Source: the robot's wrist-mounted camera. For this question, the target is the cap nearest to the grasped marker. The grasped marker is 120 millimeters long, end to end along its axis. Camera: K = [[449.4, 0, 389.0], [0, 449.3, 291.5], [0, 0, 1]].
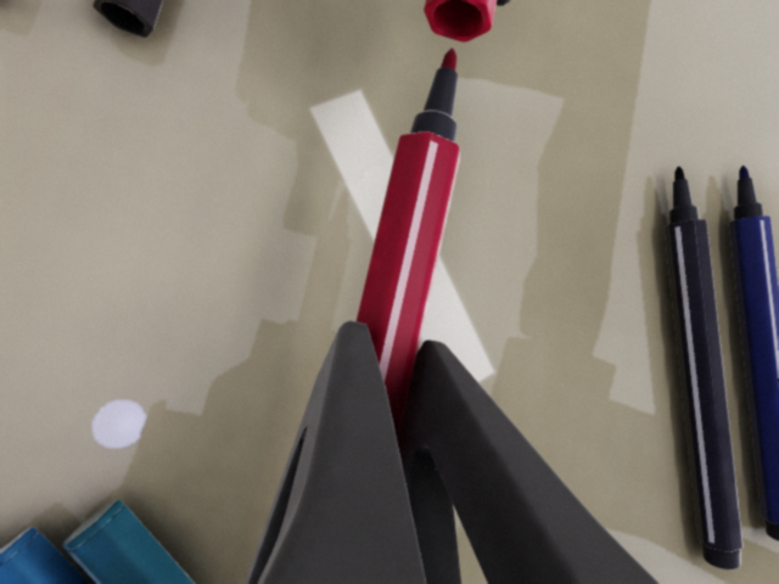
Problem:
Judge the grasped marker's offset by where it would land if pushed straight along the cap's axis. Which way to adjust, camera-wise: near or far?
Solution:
Near.

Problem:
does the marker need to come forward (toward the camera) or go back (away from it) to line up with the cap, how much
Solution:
forward, 1.6 mm

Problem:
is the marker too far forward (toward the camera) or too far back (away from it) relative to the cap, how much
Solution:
too far back, 1.6 mm
